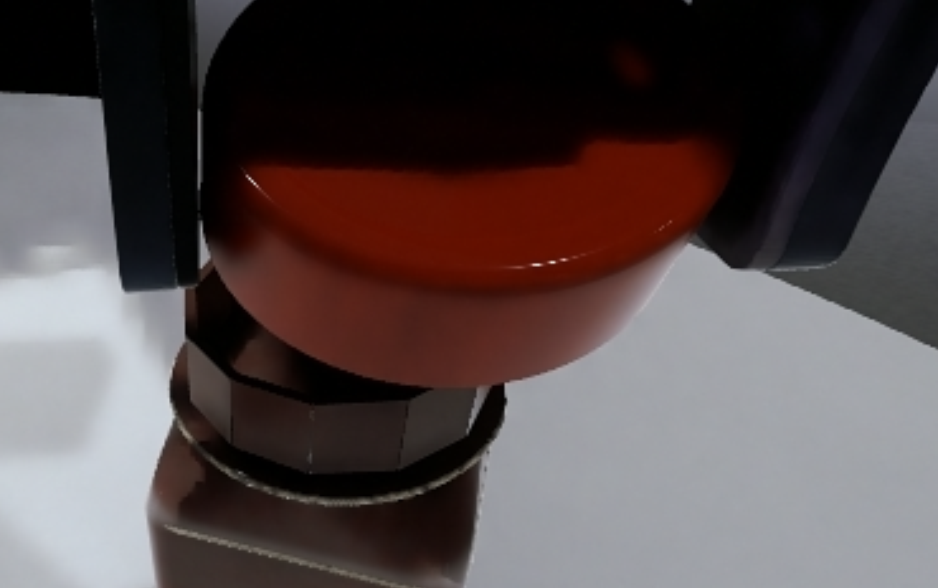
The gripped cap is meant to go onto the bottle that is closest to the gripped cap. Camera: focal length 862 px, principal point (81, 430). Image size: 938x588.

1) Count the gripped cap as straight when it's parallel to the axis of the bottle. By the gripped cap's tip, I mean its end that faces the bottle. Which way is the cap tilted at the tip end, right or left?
Left
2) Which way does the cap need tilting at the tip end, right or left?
Right
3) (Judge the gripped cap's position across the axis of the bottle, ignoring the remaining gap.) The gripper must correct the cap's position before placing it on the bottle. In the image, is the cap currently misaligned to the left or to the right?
To the right
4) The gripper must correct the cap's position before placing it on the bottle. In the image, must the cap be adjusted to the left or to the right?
To the left
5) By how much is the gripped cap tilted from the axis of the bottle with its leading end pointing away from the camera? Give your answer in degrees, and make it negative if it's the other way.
+16
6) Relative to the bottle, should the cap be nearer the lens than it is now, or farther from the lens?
Farther
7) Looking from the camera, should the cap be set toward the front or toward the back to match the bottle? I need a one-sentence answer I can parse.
It should be set toward the back.
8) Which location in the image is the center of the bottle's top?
(337, 298)
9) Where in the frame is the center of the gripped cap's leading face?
(424, 198)
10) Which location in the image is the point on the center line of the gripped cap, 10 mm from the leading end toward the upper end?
(446, 118)
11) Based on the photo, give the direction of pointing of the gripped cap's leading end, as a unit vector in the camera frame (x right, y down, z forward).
[0.15, 0.48, 0.87]
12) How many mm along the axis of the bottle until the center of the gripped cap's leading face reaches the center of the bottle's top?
18 mm
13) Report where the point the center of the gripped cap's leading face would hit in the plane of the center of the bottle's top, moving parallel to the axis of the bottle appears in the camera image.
(401, 339)
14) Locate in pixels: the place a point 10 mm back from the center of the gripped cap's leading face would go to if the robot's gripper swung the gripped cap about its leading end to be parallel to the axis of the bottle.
(439, 100)
